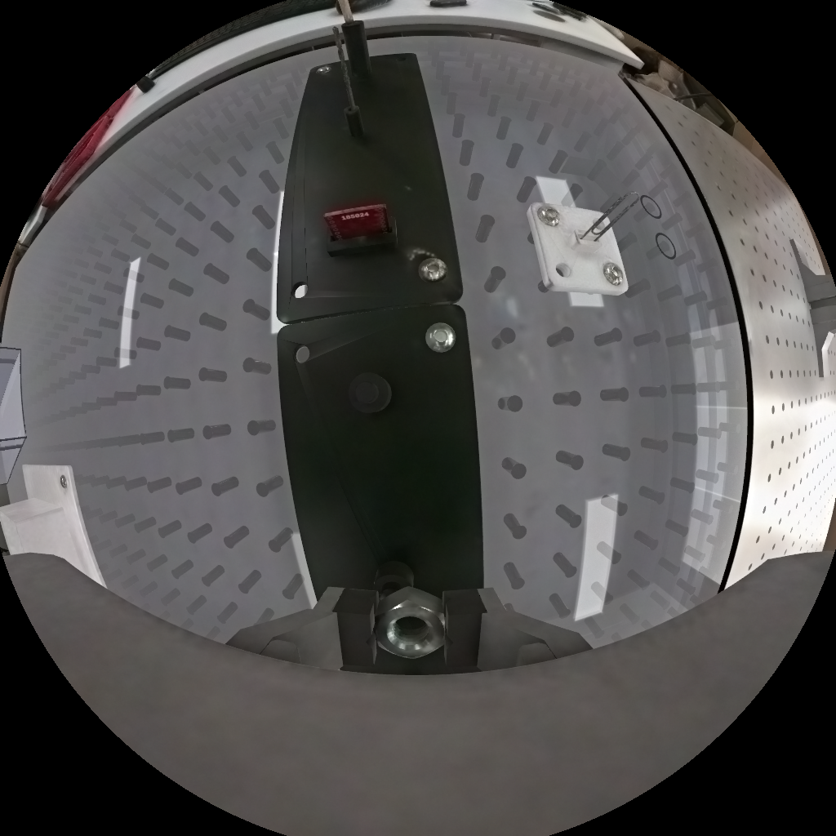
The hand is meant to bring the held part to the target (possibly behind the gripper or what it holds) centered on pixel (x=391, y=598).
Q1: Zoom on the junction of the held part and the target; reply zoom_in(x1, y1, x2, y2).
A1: zoom_in(330, 550, 460, 680)
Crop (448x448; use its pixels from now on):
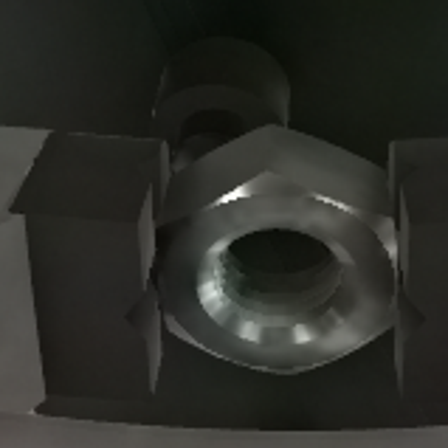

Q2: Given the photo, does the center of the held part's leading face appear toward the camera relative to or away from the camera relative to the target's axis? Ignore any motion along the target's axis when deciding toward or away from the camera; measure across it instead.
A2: toward

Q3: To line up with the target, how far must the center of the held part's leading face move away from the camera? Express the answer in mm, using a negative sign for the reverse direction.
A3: 4

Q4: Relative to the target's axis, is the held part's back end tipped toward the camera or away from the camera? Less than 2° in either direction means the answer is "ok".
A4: toward

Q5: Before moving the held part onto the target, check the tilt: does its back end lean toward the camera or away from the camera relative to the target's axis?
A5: toward

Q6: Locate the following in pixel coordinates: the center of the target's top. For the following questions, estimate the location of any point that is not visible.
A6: [213, 167]

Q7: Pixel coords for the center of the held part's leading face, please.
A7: [280, 222]

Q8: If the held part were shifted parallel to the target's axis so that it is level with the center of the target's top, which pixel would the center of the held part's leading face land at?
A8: [284, 141]

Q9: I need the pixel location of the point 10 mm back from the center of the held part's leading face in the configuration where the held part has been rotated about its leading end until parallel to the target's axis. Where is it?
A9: [276, 297]
